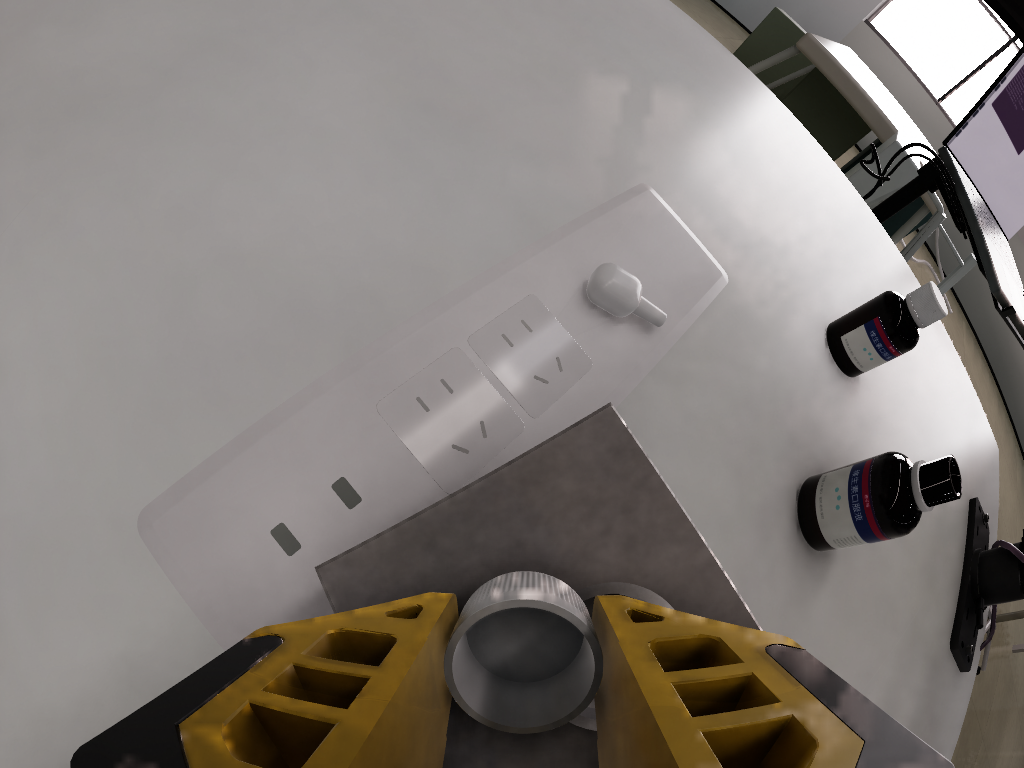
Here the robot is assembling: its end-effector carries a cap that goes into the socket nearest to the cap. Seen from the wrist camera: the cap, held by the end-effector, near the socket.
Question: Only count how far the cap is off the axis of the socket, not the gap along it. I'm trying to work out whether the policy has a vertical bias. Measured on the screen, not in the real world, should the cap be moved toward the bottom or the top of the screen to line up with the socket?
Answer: Bottom
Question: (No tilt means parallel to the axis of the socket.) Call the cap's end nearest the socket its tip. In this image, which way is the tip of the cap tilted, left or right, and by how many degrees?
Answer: Left, 3 degrees
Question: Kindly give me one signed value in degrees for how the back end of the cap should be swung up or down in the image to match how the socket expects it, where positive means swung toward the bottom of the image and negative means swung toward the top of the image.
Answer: -18°
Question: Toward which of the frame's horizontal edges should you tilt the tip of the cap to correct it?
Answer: Toward the bottom edge
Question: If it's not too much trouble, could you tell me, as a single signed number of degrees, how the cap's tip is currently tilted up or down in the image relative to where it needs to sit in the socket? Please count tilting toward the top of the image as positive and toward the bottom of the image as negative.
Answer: +18°
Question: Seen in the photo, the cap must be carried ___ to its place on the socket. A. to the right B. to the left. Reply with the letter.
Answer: A
